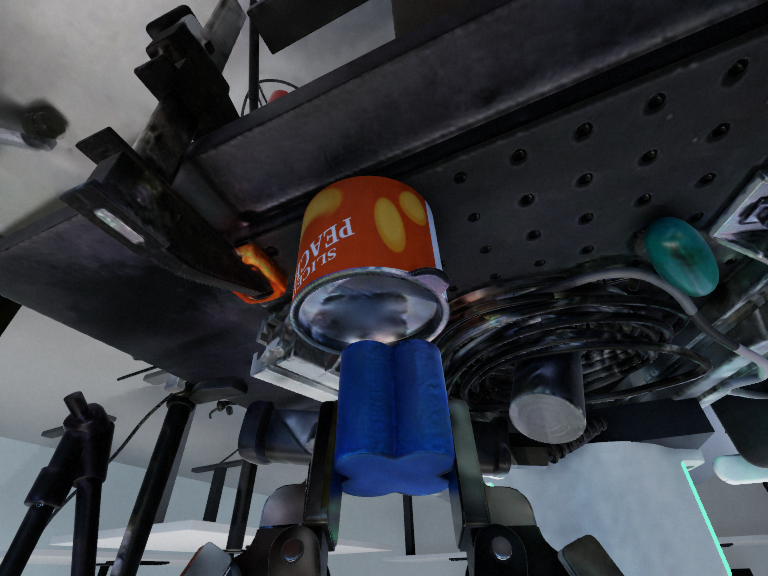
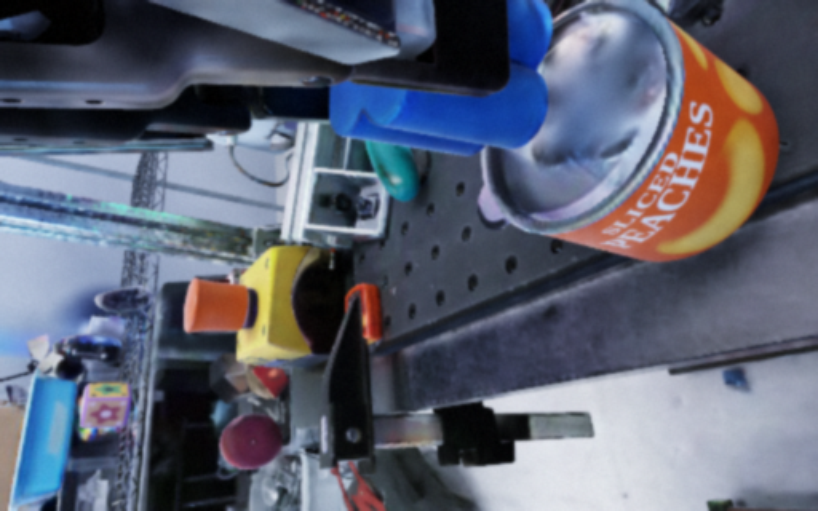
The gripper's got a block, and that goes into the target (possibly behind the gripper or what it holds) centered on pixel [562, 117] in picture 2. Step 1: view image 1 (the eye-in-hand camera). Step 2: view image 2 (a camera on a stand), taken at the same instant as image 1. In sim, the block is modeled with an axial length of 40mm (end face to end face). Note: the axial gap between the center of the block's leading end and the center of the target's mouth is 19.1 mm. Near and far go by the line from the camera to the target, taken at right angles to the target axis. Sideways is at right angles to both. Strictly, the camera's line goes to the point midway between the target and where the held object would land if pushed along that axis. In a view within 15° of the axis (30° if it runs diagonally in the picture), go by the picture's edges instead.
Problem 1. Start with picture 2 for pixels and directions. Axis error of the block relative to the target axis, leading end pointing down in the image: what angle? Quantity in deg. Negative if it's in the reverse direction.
-7
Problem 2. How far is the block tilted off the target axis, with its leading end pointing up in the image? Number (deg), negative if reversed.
7
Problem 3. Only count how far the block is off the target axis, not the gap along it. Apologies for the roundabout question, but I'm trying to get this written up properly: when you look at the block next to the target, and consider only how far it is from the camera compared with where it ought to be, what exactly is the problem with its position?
It's too far from the camera
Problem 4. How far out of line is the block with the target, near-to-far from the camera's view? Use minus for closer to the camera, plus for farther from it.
+8.9 mm
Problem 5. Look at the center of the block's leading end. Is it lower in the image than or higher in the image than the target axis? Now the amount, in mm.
Higher, 0.8 mm
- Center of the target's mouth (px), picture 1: (370, 320)
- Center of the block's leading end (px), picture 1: (390, 368)
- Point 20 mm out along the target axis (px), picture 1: (370, 365)
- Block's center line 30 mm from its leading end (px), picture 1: (393, 445)
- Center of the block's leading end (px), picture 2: (495, 82)
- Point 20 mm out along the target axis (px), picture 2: (511, 93)
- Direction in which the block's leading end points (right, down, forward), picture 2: [0.82, 0.00, 0.57]
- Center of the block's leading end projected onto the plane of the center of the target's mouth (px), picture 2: (543, 105)
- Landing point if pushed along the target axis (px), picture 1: (388, 326)
